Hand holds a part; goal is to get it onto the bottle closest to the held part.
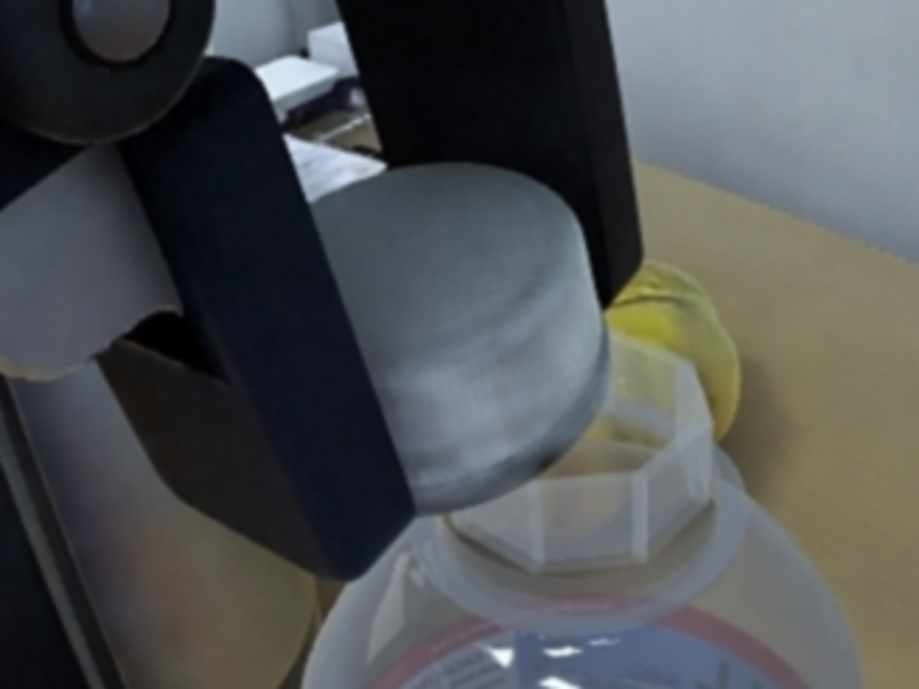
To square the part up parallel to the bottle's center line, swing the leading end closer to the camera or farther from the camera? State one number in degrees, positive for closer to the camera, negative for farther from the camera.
8.3
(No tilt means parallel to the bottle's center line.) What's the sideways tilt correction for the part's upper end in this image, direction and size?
Right, 6.3°
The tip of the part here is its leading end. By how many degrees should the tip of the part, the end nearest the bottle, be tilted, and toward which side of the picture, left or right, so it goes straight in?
6.3° to the left
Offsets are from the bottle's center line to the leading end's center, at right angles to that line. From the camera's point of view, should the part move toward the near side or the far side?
Toward the far side.
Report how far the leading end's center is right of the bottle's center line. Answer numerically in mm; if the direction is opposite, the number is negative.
-11
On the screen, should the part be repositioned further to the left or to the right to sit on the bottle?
It should be repositioned further to the right.
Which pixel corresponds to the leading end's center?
[433, 380]
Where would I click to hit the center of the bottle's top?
[573, 402]
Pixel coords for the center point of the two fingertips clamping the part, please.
[414, 379]
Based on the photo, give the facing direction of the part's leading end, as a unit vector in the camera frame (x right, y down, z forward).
[0.26, 0.71, 0.65]
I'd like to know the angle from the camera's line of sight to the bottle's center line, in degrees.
54.3°
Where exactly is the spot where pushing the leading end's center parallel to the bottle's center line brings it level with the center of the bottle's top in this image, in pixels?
[439, 424]
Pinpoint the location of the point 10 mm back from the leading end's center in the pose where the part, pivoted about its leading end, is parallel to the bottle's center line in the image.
[417, 271]
